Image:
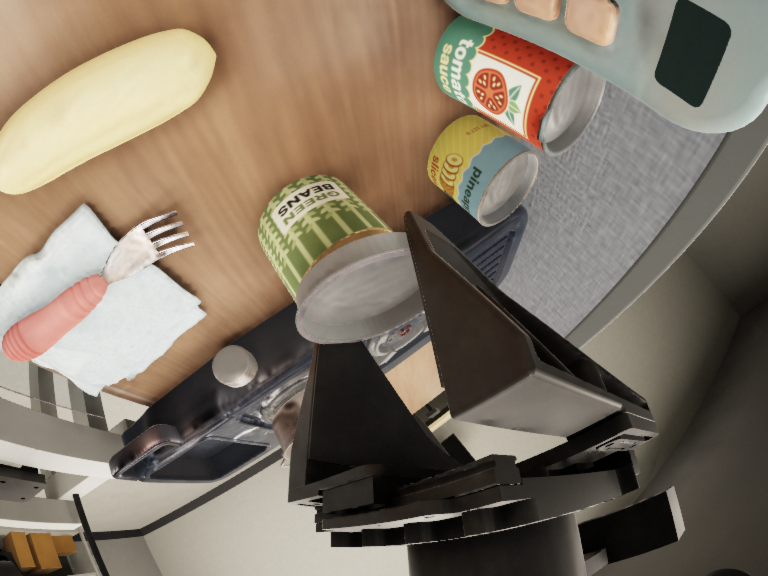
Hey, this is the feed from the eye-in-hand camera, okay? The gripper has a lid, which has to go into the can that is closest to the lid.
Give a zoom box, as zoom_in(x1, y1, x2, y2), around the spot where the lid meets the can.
zoom_in(150, 90, 480, 420)
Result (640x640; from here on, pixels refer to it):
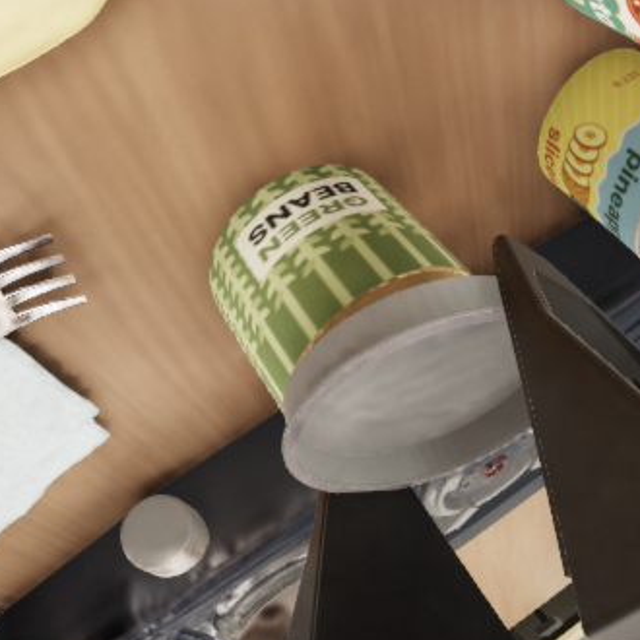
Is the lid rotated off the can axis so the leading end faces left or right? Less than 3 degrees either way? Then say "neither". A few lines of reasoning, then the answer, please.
Leading end at (422,373)
10 mm back along its center line: (439,413)
If it were straight, that would be at (449,407)
The difference has a component of 12.1 px left
At about 5.03 px/mm, that's 12.1 / 5.03 = 2.4 mm
Its rear end leans asin(2.4 / 10) = 14° that way, so its leading end points right
Answer: Right
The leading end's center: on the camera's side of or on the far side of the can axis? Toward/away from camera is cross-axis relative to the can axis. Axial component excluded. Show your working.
Leading end at (422,373), can at (391,361)
Gap along the axis ≈ 26.1 mm
Pushed straight in, it lands at (358,294)
Its miss has a component of 72.1 px towards the camera
Scale that way ≈ 2.28 px/mm
Offset = 72.1 / 2.28 = 31.6 mm
Answer: Camera's side
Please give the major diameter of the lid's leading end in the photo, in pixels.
286
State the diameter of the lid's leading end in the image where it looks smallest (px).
145
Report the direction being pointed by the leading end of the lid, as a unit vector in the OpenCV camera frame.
[-0.36, -0.81, 0.46]
